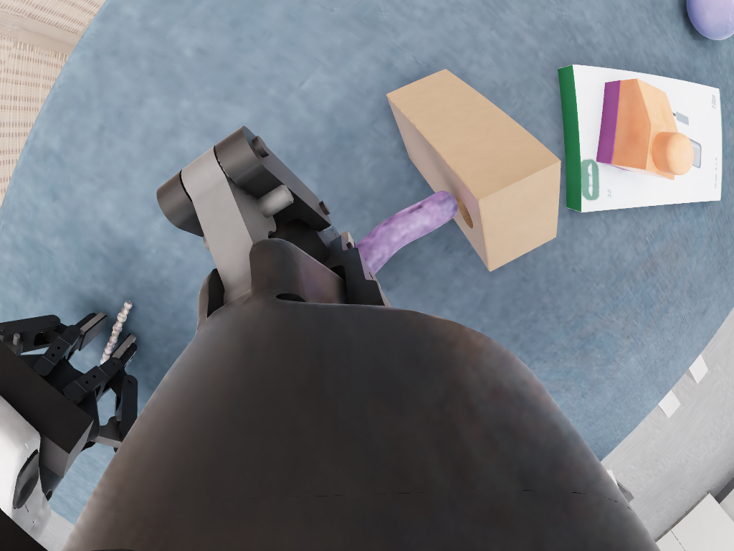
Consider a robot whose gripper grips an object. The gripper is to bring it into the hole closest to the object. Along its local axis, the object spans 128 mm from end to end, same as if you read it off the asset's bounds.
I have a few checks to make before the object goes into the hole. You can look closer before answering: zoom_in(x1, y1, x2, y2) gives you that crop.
zoom_in(370, 120, 520, 270)
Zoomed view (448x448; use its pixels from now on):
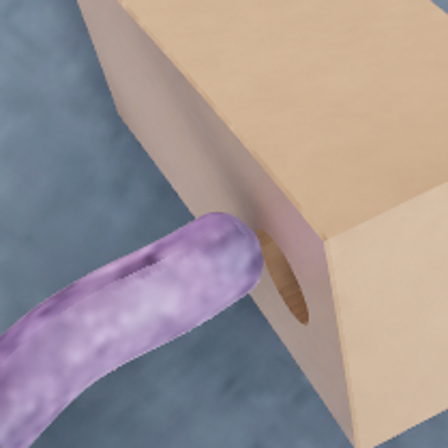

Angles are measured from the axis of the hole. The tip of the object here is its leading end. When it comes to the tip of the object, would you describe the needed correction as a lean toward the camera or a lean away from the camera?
Toward

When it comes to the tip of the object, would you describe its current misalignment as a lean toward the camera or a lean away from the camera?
Away
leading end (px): x=253, y=239
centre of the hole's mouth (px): x=282, y=276
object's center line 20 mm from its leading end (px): x=152, y=297
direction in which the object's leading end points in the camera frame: [0.86, -0.51, 0.09]
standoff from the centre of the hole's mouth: 1.5 mm
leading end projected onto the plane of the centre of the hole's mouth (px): x=261, y=235
